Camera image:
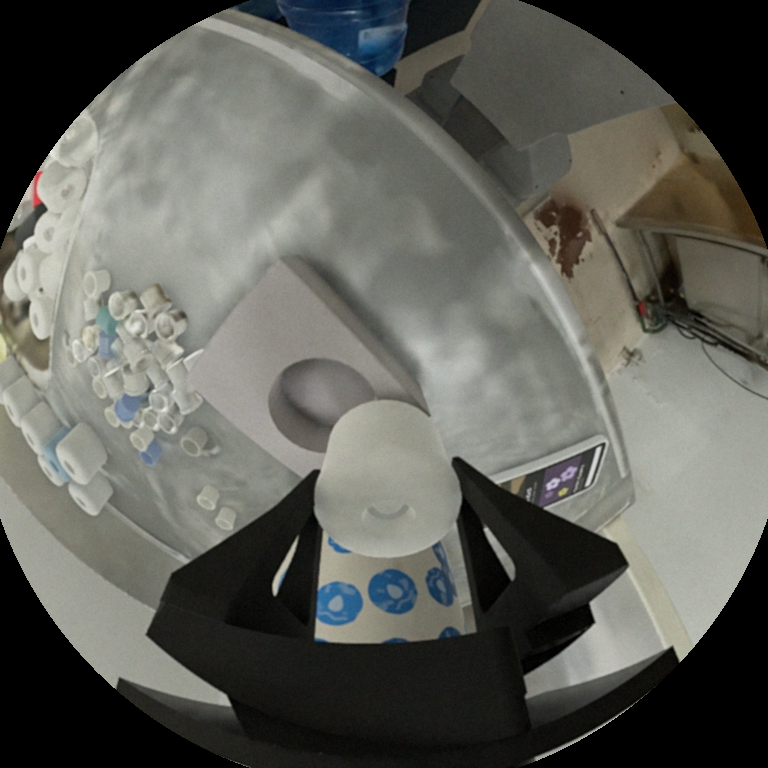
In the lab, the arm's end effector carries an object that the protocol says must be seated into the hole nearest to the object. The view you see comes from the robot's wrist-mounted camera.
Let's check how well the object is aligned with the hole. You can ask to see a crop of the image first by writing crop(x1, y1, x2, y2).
crop(240, 210, 610, 580)
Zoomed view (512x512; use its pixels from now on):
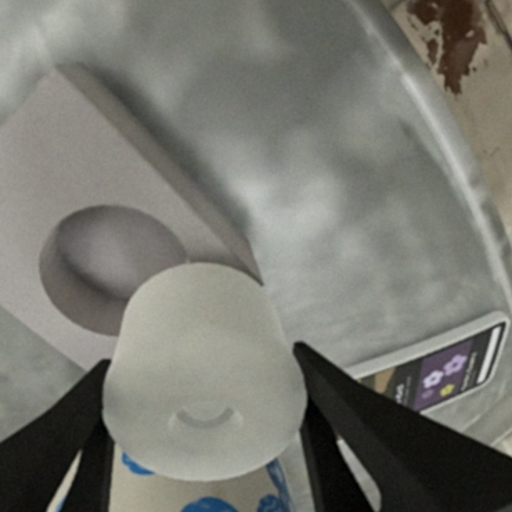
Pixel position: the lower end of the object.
[200, 335]
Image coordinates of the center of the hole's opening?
[113, 277]
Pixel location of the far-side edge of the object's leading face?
[192, 393]
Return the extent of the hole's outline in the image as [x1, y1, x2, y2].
[38, 204, 192, 337]
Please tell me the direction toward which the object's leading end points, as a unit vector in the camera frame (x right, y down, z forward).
[-0.03, -0.32, 0.95]
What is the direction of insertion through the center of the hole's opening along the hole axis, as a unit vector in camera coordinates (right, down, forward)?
[-0.05, -0.46, 0.89]
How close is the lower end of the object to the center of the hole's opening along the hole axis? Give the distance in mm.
15.2 mm
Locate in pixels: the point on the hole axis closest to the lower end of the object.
[107, 301]
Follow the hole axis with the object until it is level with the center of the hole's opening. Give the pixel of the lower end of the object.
[198, 310]
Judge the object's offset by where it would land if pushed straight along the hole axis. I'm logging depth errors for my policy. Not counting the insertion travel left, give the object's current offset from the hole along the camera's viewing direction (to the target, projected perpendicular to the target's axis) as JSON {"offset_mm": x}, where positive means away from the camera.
{"offset_mm": 12.3}
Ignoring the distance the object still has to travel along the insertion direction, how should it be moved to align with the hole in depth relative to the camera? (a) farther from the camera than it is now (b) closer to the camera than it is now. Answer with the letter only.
b
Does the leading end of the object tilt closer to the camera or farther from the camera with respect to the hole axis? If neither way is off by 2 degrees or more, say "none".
Farther
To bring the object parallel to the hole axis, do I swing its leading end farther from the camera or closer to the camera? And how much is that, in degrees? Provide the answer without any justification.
8 degrees closer
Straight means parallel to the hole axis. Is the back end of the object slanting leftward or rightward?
It slants leftward.
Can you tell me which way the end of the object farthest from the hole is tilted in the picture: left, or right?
Left
